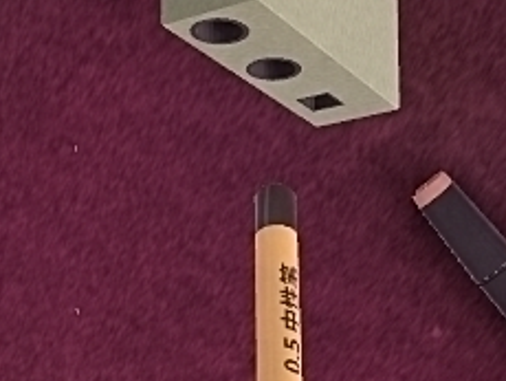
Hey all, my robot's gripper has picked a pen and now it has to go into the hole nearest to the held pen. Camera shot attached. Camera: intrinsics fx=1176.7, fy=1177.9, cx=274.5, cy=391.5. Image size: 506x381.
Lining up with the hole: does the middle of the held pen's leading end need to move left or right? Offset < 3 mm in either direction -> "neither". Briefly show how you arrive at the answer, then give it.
Leading end at (275, 193), hole at (273, 69)
Gap along the axis ≈ 31.9 mm
Pushed straight in, it lands at (274, 59)
Its miss has a component of 0.9 px right
Scale that way ≈ 4.33 px/mm
Offset = 0.9 / 4.33 = 0.2 mm
=> neither

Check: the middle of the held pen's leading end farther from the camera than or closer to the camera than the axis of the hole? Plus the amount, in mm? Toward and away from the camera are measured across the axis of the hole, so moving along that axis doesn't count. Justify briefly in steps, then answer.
Leading end at (275, 193), hole at (273, 69)
Gap along the axis ≈ 31.9 mm
Pushed straight in, it lands at (274, 59)
Its miss has a component of 10.2 px closer to the camera
Scale that way ≈ 1.82 px/mm
Offset = 10.2 / 1.82 = 5.6 mm
=> 5.6 mm closer

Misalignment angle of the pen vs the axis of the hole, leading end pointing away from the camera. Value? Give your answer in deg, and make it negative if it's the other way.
+20

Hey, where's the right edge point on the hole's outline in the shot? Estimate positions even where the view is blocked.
(296, 69)

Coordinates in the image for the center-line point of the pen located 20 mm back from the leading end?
(276, 267)

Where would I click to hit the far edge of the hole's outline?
(273, 78)

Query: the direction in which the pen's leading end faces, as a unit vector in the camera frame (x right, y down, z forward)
[-0.02, -0.88, 0.47]

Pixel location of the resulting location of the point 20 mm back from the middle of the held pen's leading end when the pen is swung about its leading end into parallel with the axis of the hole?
(275, 280)
